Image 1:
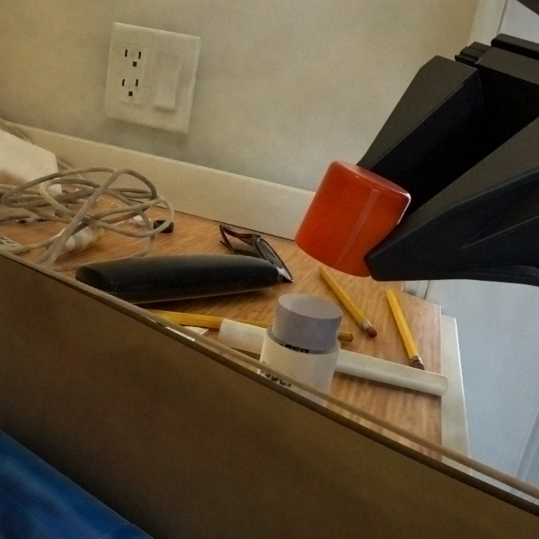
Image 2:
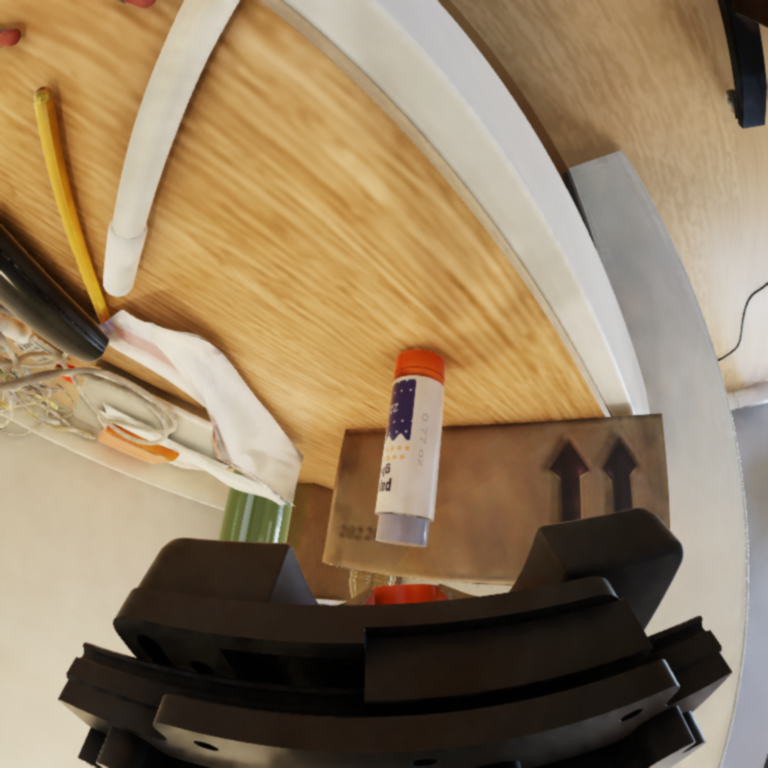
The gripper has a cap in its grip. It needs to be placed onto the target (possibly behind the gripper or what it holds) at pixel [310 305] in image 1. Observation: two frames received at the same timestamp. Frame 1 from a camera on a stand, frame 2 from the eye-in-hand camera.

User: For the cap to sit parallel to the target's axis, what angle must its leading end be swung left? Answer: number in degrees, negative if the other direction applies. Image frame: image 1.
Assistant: -13
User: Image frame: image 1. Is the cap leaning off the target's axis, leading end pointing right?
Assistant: no
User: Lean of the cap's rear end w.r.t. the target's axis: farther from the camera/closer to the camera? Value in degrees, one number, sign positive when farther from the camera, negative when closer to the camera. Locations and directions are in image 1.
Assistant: -1
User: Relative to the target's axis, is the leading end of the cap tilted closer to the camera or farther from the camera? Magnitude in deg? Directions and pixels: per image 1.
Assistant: 1 deg farther
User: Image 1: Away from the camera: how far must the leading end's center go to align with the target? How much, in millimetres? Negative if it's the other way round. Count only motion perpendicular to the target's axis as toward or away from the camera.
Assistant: 3
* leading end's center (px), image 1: (332, 255)
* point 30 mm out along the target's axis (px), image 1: (329, 217)
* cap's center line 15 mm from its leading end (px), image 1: (353, 213)
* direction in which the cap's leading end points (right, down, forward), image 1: [-0.39, 0.86, 0.31]
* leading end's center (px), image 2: (404, 587)
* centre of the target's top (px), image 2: (400, 543)
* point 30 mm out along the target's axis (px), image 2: (390, 611)
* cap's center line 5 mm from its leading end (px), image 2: (405, 599)
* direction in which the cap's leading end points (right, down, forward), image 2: [-0.02, -0.81, 0.58]
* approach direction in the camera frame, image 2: [0.15, -0.88, 0.45]
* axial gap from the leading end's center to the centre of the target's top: 19 mm
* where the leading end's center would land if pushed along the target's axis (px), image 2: (411, 544)
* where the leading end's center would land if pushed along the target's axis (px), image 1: (320, 310)
